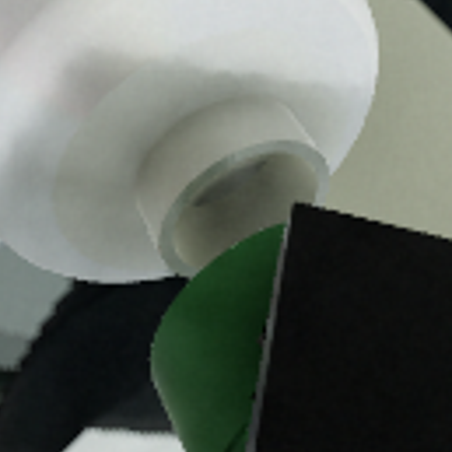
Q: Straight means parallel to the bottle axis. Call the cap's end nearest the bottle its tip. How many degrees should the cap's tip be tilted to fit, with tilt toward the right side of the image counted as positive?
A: 2.6°
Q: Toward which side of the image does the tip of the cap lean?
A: Left
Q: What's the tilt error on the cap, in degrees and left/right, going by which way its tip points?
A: 2.6° left
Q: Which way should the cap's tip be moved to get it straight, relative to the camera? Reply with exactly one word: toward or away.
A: toward
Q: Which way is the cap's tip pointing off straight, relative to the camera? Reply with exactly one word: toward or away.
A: away
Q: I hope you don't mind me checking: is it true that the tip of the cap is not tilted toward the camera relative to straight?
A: Yes
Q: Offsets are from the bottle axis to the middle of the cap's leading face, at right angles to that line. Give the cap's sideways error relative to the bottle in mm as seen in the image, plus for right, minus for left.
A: -4.1 mm
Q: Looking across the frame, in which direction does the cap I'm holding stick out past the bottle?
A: To the left.
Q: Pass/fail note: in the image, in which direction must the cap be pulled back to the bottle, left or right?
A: Right
